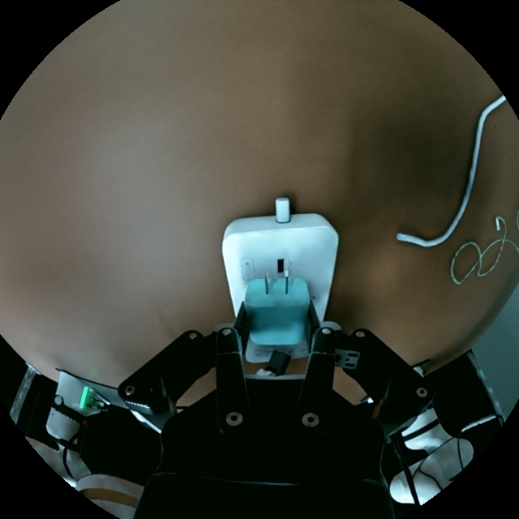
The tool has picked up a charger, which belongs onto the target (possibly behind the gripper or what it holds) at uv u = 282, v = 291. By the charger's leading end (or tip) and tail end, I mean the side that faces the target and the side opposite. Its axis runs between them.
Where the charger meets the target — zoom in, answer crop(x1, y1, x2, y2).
crop(120, 140, 370, 390)
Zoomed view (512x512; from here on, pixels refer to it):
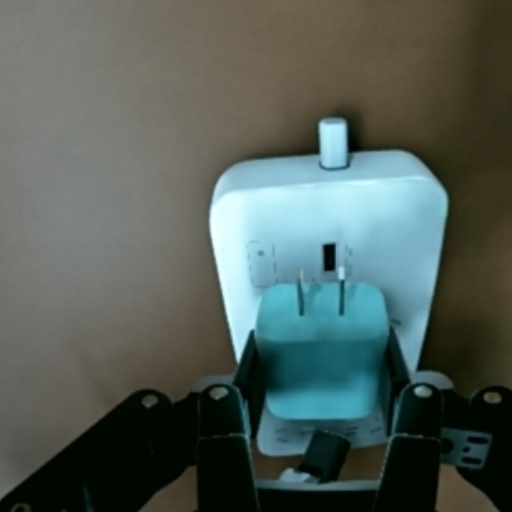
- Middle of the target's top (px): (334, 309)
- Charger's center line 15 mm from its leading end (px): (322, 354)
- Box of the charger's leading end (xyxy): [271, 280, 370, 361]
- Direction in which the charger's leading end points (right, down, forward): [0.06, -0.55, 0.83]
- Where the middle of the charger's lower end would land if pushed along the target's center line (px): (318, 304)
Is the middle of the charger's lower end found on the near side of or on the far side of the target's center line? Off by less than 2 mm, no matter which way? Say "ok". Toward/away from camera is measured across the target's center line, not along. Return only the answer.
Near side
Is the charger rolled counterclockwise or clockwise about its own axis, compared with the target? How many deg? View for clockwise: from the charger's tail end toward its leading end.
0 deg
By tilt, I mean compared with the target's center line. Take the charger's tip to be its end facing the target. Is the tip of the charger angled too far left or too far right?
Too far right
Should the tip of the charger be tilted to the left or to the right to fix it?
The tip should be tilted to the left.
